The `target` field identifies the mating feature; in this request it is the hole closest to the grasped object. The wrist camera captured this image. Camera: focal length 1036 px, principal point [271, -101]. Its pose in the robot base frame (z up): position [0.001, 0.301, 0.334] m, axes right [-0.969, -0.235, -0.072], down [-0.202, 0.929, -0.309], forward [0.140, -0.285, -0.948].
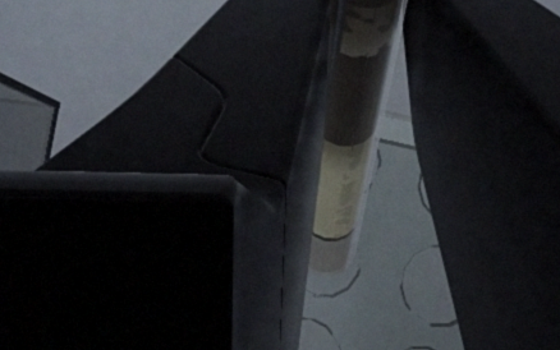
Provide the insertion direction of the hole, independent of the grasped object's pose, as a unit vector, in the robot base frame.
[0.00, 0.00, -1.00]

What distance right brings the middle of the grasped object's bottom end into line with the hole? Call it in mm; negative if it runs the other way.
-0.5

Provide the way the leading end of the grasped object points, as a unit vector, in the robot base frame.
[-0.01, 0.40, -0.92]

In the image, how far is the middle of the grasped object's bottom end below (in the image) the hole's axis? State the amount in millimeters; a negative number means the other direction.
-1.7

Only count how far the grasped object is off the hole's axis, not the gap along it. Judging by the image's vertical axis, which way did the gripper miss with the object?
Up

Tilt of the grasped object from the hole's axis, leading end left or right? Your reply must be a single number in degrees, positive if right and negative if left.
-5

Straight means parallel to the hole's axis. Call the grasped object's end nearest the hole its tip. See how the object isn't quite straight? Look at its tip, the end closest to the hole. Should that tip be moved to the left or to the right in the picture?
Right

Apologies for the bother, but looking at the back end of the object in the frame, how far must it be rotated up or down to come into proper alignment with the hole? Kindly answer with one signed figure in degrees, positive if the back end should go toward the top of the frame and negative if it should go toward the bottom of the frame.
-23°

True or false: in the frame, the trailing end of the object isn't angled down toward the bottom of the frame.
True

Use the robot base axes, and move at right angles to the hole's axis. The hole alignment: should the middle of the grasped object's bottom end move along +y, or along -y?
+y

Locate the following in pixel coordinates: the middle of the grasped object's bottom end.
[325, 246]

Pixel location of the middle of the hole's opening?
[323, 257]

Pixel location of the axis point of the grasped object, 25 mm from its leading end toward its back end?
[336, 173]

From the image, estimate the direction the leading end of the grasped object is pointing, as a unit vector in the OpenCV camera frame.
[-0.02, 0.66, 0.75]

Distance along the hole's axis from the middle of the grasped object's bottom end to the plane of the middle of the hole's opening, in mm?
Hard to tell when looking along the axis: probably 1 to 20 mm. A side view would help.

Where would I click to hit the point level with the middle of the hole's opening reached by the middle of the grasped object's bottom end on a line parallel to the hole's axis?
[326, 246]

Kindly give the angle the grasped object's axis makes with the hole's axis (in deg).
24
